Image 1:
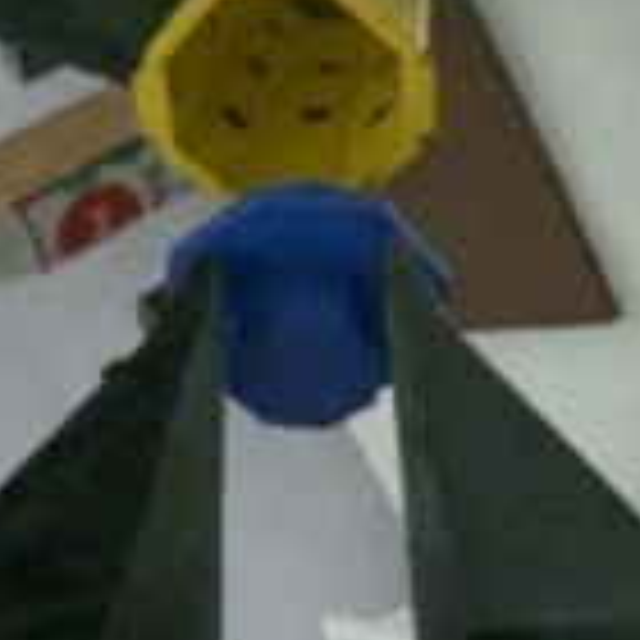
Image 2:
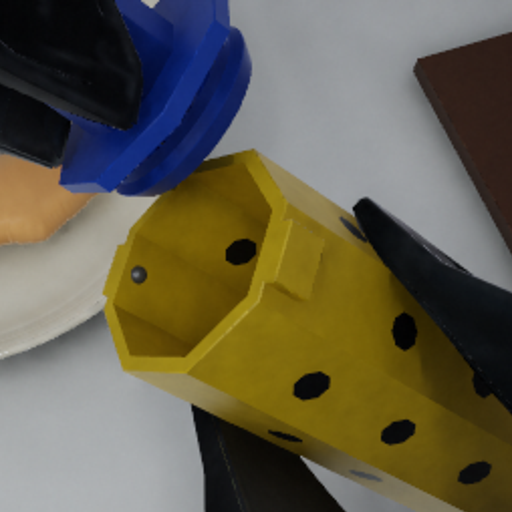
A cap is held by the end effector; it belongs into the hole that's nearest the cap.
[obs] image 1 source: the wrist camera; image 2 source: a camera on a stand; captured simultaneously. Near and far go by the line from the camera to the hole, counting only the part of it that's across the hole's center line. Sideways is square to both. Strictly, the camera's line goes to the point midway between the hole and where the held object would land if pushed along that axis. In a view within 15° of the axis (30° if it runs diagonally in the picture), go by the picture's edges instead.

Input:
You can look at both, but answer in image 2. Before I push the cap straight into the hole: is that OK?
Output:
No. Tilt the cap's rear end 2° down in the image and 9° toward the camera, pivoting on its leading end. Move the cap 23 mm down in the image and 14 mm toward the camera. Then slide it straight in.
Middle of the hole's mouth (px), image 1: [283, 101]
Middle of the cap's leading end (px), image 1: [303, 259]
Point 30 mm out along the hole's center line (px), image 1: [252, 190]
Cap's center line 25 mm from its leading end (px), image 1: [305, 361]
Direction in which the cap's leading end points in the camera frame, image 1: [-0.08, -0.71, 0.70]
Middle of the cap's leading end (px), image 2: [191, 123]
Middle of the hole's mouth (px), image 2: [185, 261]
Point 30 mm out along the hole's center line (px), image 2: [64, 192]
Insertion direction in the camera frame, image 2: [0.79, 0.40, 0.47]
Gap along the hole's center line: 7 mm
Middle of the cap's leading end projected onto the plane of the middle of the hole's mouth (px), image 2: [216, 139]
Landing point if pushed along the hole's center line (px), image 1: [308, 237]
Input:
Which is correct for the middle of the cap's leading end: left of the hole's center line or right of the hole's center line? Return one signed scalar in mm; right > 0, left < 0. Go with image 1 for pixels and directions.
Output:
10
